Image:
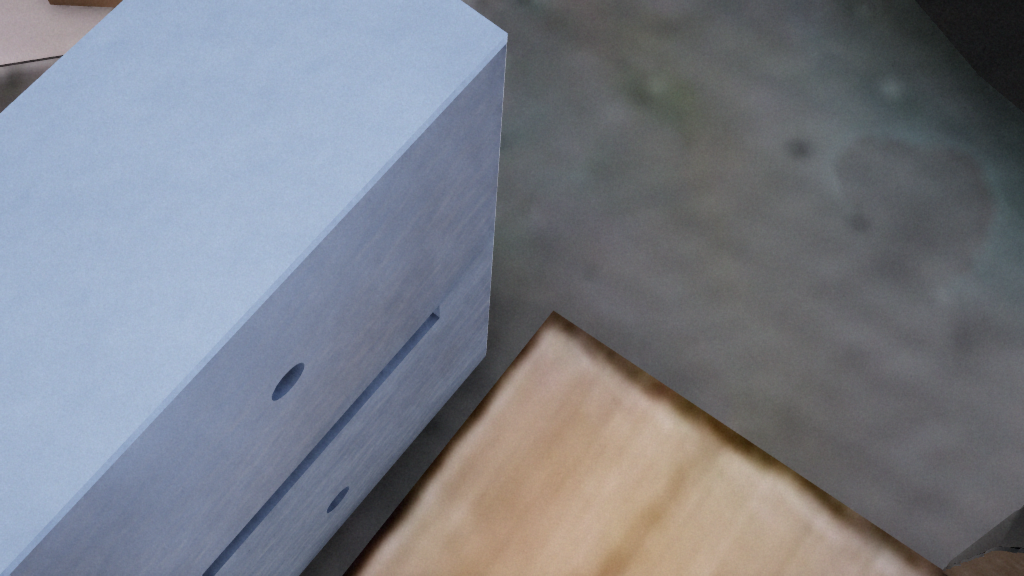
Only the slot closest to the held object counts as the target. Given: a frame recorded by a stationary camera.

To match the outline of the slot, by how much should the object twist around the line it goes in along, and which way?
Clockwise, 9°.

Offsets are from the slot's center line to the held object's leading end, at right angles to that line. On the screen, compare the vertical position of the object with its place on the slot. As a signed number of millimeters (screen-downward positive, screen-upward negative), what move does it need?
+13.4 mm

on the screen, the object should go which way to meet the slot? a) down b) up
a

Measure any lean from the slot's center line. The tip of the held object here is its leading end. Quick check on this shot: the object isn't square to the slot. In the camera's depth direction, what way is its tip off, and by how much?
Away from the camera, 14°

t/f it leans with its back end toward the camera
true

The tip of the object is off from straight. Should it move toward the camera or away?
toward
